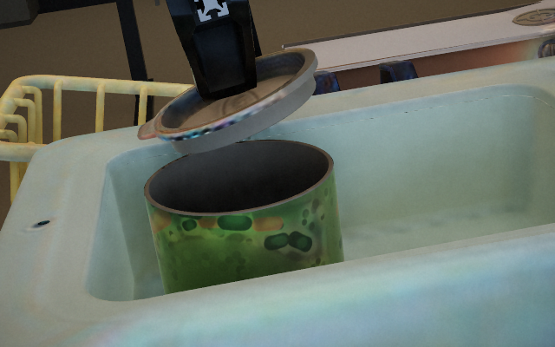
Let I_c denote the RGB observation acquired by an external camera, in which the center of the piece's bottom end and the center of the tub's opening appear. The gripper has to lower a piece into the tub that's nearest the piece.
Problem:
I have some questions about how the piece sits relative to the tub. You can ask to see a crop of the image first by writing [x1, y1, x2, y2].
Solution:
[60, 0, 360, 300]
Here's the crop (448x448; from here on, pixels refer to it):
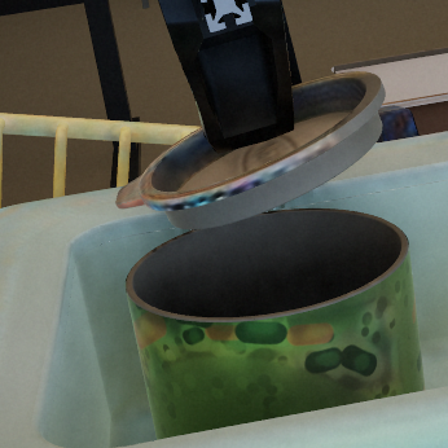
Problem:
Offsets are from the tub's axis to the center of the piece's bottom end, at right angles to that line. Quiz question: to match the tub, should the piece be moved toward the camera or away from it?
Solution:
Toward it
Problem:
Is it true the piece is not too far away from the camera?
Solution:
No
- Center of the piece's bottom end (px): [272, 170]
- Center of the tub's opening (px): [266, 258]
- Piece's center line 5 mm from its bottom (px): [263, 151]
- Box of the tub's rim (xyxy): [132, 210, 401, 317]
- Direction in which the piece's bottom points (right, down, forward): [0.39, 0.85, 0.35]
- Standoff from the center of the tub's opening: 11.4 mm
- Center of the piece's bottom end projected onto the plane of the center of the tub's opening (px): [279, 215]
